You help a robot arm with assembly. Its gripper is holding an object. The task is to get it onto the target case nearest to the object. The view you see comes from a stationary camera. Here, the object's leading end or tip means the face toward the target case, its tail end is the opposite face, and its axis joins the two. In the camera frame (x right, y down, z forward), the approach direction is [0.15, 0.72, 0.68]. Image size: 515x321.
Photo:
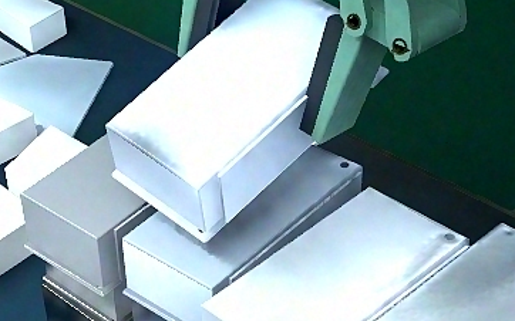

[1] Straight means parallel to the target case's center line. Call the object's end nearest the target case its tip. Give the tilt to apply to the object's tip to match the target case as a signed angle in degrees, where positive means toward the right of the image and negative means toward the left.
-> -3°
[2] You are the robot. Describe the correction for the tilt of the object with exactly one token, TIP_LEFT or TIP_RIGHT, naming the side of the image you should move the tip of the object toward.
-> TIP_LEFT
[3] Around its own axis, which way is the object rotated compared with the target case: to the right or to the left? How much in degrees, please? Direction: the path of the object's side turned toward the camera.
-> Left, 3°
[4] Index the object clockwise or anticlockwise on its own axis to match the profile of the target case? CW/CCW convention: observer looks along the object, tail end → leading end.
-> Anticlockwise
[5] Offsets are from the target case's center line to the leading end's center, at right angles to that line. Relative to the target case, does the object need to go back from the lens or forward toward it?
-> Forward toward the lens, 7.1 mm.
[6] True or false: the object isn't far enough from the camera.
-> False
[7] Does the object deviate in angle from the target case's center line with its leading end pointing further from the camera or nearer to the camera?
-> Further
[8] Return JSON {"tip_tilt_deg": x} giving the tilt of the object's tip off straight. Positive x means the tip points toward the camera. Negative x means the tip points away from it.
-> {"tip_tilt_deg": -15}
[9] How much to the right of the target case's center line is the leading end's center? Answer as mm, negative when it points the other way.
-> 1.7
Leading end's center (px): (249, 123)
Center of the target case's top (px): (246, 201)
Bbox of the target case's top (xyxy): [120, 123, 369, 292]
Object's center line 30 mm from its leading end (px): (245, 76)
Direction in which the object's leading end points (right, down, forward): [0.24, 0.52, 0.82]
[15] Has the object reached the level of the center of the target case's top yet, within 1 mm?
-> No
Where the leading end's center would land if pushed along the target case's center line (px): (250, 191)
